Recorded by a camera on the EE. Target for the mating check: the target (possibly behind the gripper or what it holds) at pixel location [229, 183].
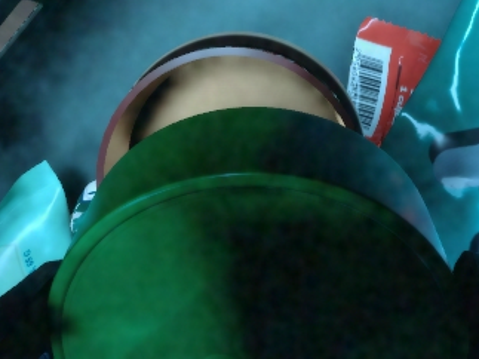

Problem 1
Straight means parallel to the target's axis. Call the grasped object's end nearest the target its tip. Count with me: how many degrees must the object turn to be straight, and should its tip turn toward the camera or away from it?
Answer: 18 degrees, away from the camera.

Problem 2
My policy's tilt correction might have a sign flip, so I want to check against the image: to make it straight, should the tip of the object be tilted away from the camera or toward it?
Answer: The tip should be tilted away from the camera.

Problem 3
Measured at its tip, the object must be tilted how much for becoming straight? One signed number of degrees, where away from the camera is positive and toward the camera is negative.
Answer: +18°

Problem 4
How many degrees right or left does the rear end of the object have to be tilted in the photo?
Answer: 4° left.

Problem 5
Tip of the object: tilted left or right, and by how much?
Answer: Left by 4°

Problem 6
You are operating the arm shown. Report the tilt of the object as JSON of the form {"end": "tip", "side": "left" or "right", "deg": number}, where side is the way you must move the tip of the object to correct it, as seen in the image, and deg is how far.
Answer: {"end": "tip", "side": "right", "deg": 4}

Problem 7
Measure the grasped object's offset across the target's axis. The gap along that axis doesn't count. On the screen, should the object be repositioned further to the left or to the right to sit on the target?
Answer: It should be repositioned further to the left.

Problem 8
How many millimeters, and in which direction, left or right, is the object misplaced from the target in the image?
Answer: 8.6 mm, right

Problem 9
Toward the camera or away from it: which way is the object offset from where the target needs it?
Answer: Away

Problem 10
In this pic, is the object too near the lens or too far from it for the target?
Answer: Too far

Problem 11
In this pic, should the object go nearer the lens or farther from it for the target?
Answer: Nearer
